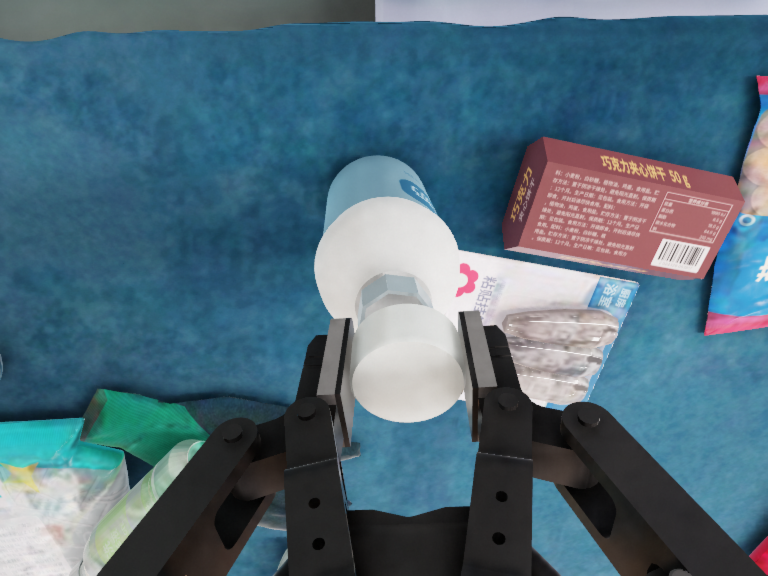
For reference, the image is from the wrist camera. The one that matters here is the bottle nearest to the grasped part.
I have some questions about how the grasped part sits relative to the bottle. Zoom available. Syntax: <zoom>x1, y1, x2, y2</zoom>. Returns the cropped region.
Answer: <zoom>290, 250, 500, 460</zoom>
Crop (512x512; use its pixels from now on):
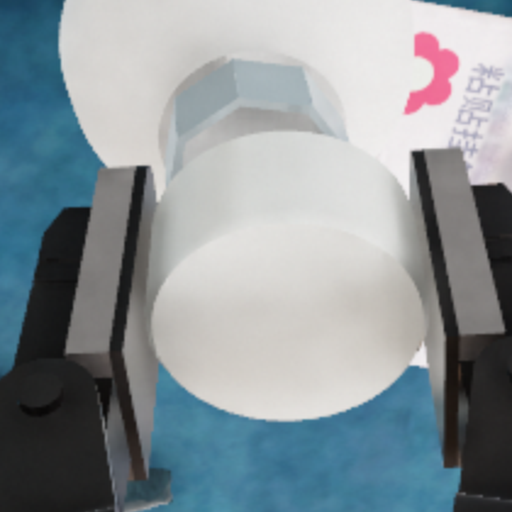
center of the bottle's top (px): [259, 180]
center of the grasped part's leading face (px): [283, 237]
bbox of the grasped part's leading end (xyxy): [152, 131, 415, 332]
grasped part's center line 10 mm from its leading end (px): [285, 287]
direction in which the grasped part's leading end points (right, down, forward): [0.00, -0.56, 0.83]
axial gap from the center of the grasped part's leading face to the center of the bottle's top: 27 mm
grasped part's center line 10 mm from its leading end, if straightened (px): [291, 280]
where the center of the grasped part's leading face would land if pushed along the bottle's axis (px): [265, 138]
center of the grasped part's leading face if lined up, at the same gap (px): [276, 283]
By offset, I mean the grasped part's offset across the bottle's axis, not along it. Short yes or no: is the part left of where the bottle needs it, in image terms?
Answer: No
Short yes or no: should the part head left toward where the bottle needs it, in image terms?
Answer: Yes
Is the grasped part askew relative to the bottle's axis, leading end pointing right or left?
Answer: right
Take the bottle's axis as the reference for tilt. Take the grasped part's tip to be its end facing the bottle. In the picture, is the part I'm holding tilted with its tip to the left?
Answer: No
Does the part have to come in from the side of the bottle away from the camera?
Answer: No
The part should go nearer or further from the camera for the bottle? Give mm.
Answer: Further, 7 mm.
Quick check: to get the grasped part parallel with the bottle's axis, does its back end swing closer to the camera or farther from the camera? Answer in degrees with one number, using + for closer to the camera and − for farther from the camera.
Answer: +6
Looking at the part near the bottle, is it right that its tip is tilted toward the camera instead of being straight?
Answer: Yes
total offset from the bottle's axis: 8 mm
